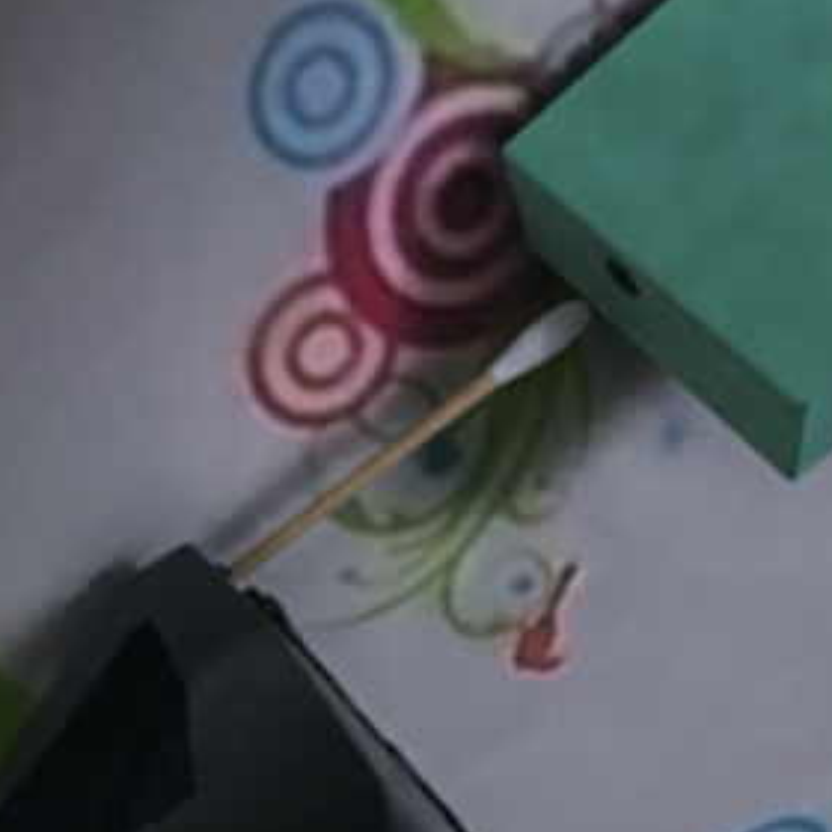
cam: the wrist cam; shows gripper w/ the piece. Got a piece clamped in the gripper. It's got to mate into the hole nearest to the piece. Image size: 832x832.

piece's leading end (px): [588, 305]
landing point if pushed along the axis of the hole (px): [609, 287]
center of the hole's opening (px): [621, 277]
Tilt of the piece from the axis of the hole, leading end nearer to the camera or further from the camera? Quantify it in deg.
4.2° nearer
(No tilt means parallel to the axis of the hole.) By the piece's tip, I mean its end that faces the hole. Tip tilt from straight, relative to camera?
4.2° toward the camera.
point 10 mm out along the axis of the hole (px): [542, 344]
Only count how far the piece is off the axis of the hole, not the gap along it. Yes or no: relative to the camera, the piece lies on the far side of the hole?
Yes
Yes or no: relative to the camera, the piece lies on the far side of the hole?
Yes
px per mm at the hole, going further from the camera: 2.9
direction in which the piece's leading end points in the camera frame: [0.78, -0.58, -0.24]
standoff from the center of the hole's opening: 2.8 mm
